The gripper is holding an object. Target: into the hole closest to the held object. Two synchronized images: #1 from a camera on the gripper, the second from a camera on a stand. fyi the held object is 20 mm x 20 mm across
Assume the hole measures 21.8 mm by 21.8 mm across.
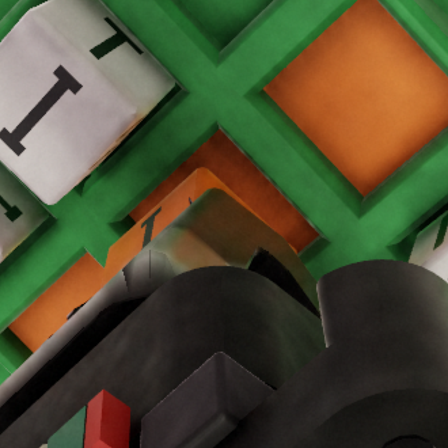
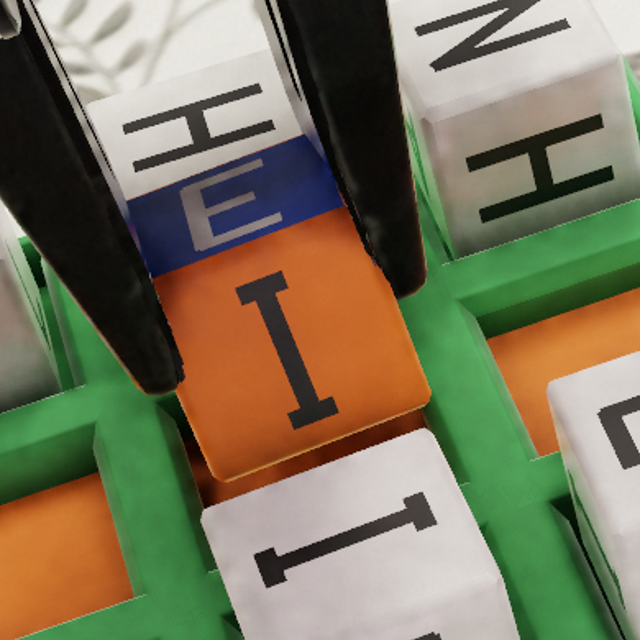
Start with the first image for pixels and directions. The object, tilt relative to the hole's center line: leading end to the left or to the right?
left
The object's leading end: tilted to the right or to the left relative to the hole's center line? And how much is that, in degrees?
12° left
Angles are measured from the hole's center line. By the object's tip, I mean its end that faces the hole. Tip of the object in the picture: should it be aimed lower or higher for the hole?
lower
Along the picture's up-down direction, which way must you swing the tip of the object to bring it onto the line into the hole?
Downward
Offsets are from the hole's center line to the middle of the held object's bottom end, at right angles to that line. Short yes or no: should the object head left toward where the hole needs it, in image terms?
No
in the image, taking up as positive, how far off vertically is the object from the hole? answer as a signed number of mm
-1.2 mm
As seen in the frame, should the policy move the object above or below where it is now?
Above
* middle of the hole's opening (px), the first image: [216, 232]
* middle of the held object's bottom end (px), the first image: [203, 250]
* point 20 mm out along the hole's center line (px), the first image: [179, 283]
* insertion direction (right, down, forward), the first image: [0.22, -0.33, 0.92]
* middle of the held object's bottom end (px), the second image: [311, 398]
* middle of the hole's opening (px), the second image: [307, 439]
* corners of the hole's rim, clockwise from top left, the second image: [157, 401], [398, 320], [466, 479], [209, 569]
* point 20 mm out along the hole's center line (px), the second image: [250, 271]
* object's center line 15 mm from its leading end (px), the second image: [252, 253]
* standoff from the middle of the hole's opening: 4.3 mm
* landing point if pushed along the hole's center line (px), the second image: [323, 432]
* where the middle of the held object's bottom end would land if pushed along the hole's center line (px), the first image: [210, 240]
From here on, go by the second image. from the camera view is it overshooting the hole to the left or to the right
to the right
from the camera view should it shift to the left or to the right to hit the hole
to the left
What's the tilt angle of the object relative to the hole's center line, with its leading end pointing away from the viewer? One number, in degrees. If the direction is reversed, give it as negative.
-14
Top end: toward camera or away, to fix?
toward
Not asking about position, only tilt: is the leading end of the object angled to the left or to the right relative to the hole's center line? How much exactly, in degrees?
3° right
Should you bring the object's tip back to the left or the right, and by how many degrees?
The left, 3°
